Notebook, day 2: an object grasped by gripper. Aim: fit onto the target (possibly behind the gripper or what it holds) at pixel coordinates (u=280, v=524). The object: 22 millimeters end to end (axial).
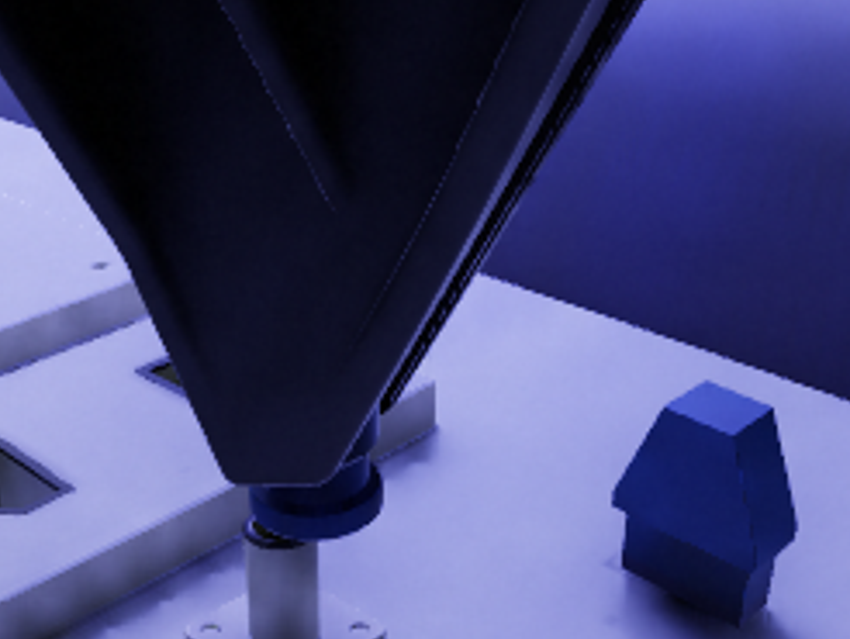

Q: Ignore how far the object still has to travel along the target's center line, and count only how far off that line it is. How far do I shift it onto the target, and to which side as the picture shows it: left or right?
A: 4.1 mm to the left
